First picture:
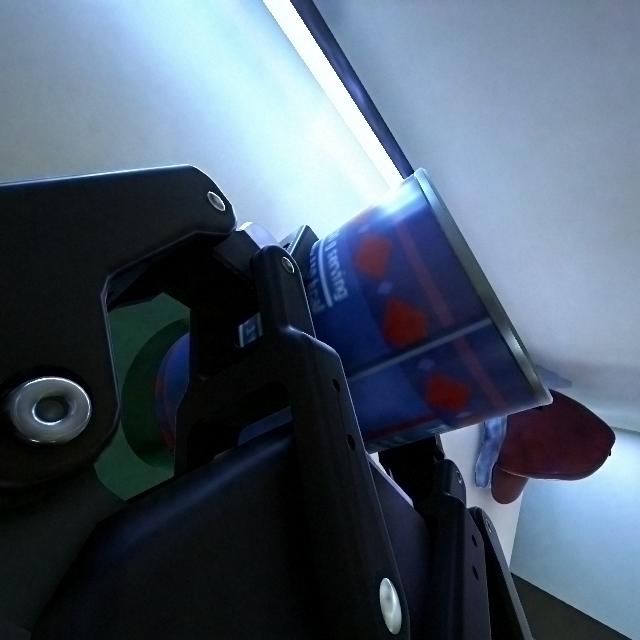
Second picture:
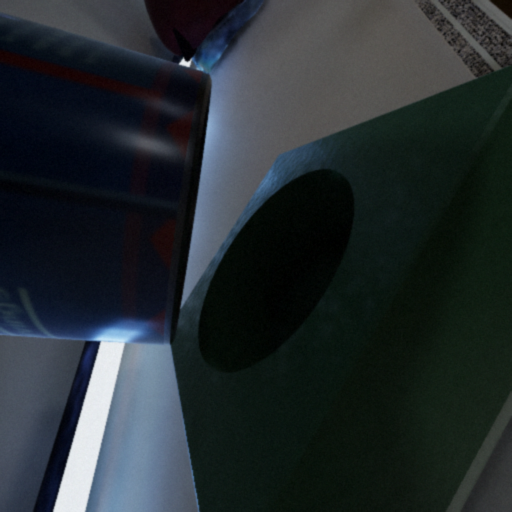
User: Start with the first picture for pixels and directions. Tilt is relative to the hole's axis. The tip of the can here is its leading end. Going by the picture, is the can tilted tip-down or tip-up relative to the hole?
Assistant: tip-down
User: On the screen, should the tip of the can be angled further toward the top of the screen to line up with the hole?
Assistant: Yes
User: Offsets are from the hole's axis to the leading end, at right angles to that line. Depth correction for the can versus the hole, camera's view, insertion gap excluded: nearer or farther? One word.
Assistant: farther
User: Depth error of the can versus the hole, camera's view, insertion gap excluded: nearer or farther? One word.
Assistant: nearer
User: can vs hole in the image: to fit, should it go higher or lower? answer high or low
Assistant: high
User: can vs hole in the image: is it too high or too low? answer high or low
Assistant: low
